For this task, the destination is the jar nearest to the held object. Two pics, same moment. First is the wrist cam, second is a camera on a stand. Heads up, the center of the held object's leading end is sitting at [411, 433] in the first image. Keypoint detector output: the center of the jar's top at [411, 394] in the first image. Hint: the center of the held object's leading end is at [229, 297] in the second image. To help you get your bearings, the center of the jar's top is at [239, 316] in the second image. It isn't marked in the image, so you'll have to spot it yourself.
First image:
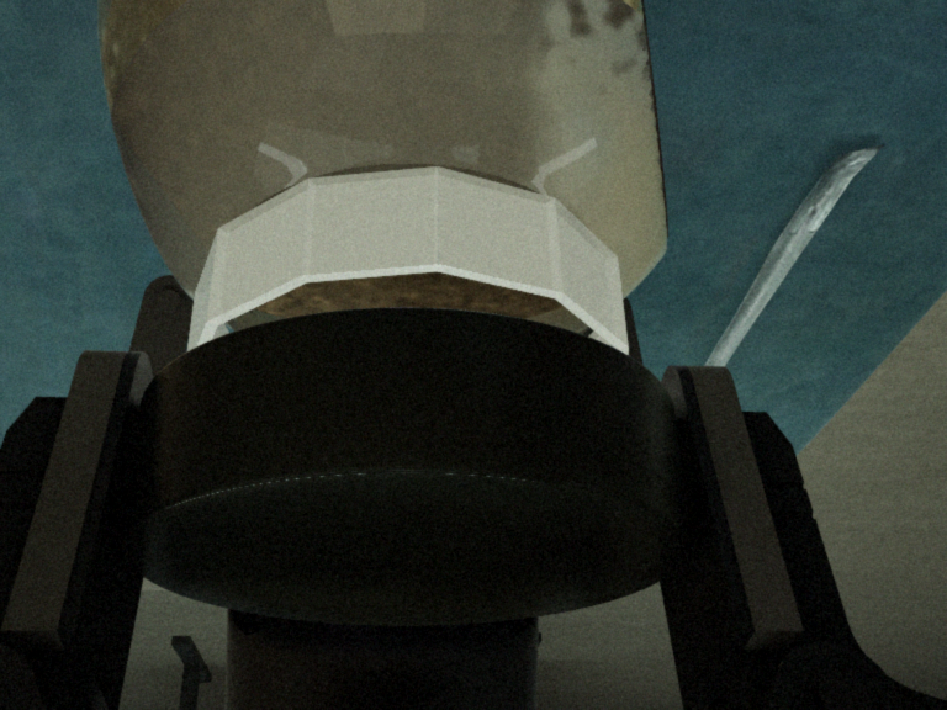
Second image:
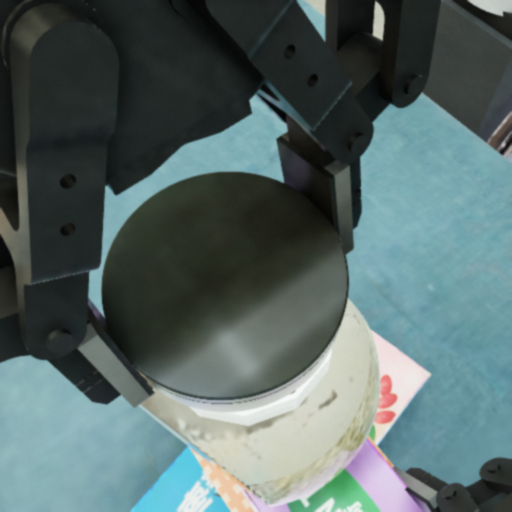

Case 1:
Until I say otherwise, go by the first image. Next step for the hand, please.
Swing the held object's rear end 3.7° to the near side, pivoting on its leading end. Shift the held object 4 mm to the far side. Then guide it straight on.
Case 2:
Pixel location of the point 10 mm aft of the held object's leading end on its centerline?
[410, 510]
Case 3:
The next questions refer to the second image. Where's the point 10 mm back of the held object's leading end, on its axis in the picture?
[226, 283]
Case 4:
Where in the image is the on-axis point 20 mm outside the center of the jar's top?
[233, 287]
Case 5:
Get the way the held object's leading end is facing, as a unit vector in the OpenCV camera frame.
[0.03, 0.43, 0.90]
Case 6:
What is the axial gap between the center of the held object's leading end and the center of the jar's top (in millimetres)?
8
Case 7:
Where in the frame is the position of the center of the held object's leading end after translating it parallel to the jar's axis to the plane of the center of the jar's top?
[231, 307]
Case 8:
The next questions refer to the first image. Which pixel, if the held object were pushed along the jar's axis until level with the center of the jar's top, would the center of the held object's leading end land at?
[410, 380]
